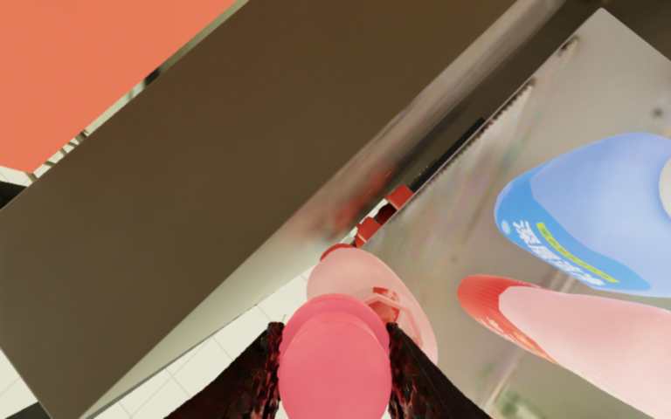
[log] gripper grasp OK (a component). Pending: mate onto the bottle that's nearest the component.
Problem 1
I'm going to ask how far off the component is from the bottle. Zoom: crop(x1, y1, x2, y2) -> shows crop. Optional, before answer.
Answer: crop(140, 89, 470, 419)
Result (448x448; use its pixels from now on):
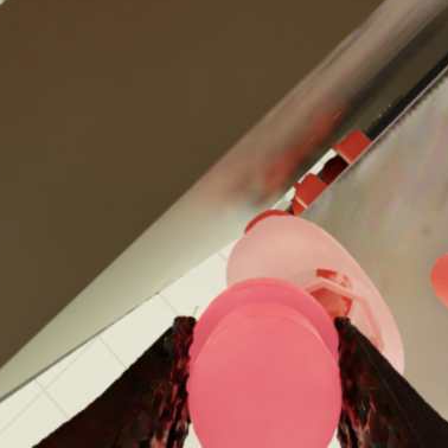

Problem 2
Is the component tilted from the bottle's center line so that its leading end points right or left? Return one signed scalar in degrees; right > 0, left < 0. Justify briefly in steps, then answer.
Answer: Leading end at (264, 353)
20 mm back along its center line: (264, 383)
If it were straight, that would be at (263, 389)
The difference has a component of 2.7 px right
At about 5.12 px/mm, that's 2.7 / 5.12 = 0.5 mm
Its rear end leans asin(0.5 / 20) = 1° that way, so its leading end points left
=> -1

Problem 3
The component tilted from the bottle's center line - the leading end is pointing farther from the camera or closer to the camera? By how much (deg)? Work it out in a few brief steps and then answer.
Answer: If it were straight, the component would be seen about 19° from end-on
It's seen about 15° from end-on
Its rear end leans 19 - 15 = 4° closer to the camera, so its leading end points farther from the camera
=> 4 degrees farther

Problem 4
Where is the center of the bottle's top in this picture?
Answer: (323, 343)

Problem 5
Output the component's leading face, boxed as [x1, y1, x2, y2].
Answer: [191, 277, 337, 435]

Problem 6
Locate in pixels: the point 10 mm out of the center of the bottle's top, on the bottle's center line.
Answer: (330, 357)

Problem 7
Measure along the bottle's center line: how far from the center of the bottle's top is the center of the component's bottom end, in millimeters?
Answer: 2.4 mm

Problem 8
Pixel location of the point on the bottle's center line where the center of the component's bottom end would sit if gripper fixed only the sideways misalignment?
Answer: (325, 346)

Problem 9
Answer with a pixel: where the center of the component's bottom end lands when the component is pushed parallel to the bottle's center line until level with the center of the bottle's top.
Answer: (264, 350)
